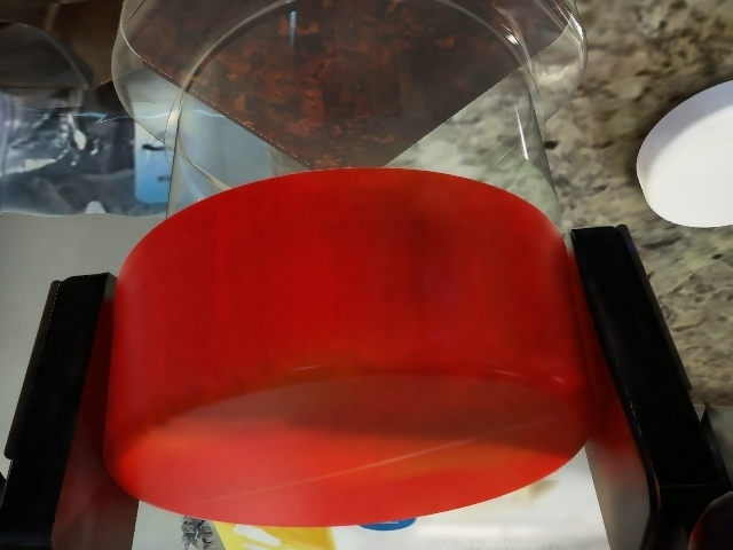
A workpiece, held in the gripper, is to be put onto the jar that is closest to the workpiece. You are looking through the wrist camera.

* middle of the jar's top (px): (363, 263)

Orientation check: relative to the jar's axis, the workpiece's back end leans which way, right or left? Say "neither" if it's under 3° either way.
neither

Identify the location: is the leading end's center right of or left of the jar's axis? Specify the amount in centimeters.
left, 0.27 cm
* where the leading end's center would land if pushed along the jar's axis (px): (343, 275)

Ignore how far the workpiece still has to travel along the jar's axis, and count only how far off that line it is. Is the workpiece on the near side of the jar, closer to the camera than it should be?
No

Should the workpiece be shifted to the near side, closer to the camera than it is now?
Yes
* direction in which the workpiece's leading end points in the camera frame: [-0.08, -0.86, 0.51]
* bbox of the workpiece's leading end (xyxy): [117, 162, 566, 385]
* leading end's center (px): (344, 297)

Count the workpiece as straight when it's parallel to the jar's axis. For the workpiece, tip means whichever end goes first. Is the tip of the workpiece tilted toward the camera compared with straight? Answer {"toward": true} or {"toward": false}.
{"toward": true}

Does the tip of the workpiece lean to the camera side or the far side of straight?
It leans to the camera side, by 6°.
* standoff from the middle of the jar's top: 0.35 cm
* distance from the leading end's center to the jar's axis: 0.36 cm
